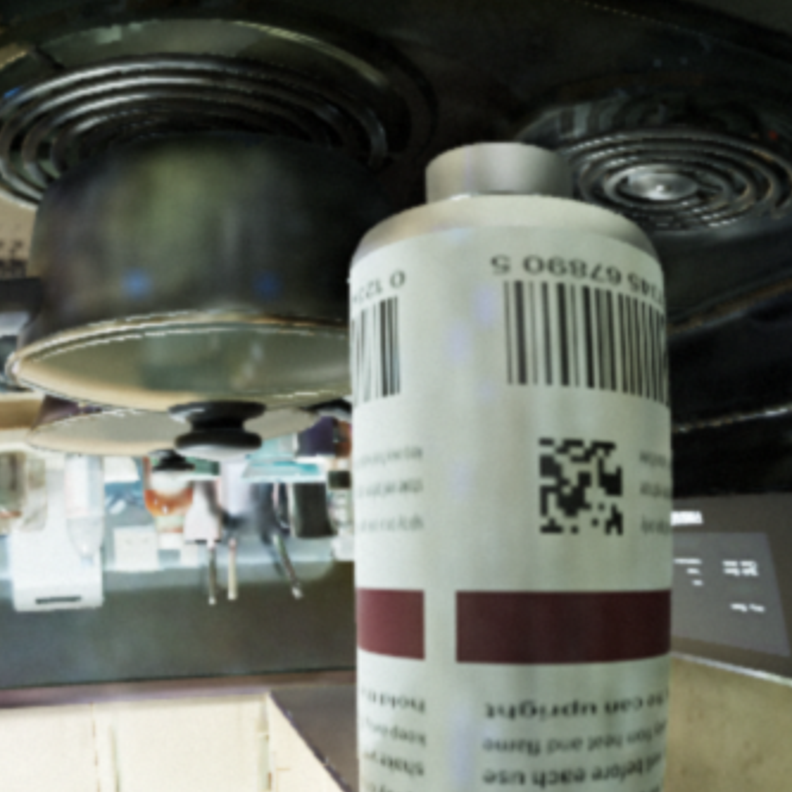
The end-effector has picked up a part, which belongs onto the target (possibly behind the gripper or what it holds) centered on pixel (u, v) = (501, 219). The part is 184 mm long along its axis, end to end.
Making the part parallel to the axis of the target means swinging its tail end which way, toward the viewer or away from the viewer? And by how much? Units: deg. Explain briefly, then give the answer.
If it were straight, the part would be seen about 71° from end-on
It's seen about 70° from end-on
Its tail end leans 71 - 70 = 1° toward the viewer, so its leading end points away from the viewer
Answer: 1° away

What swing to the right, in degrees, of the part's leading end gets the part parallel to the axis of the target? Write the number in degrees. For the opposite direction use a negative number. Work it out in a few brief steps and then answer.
Leading end at (504, 247)
50 mm back along its center line: (513, 532)
If it were straight, that would be at (513, 532)
The difference has a component of 0.3 px to the left
At about 5.96 px/mm, that's 0.3 / 5.96 = 0.1 mm
Its tail end leans asin(0.1 / 50) = 0° that way
Answer: 0

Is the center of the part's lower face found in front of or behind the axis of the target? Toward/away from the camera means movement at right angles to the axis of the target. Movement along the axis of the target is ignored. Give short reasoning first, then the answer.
Leading end at (504, 247), target at (501, 219)
Gap along the axis ≈ 7.0 mm
Pushed straight on, it lands at (502, 210)
Its miss has a component of 8.9 px toward the viewer
Scale that way ≈ 2.0 px/mm
Offset = 8.9 / 2.0 = 4.4 mm
Answer: In front
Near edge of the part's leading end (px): (501, 191)
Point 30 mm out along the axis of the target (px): (508, 378)
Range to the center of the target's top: 16.4 cm
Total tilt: 0°
